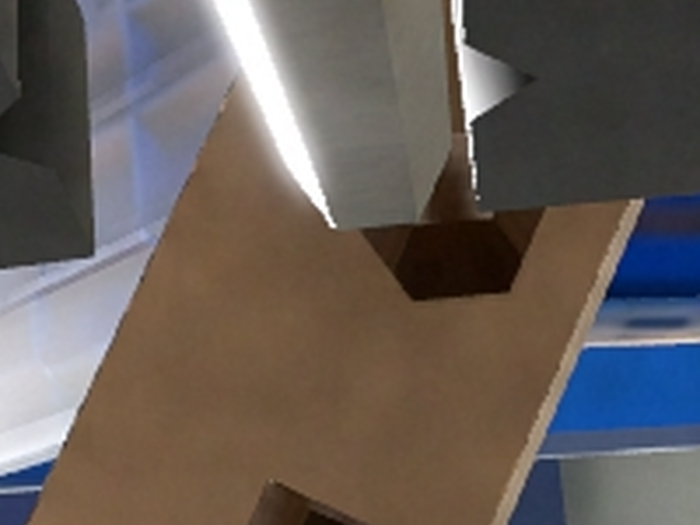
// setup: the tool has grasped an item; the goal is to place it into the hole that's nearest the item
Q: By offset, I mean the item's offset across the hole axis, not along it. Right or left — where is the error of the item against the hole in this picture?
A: Left

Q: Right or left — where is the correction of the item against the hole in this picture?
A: Right

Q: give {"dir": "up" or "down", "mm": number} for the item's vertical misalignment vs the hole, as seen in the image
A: {"dir": "up", "mm": 1.6}
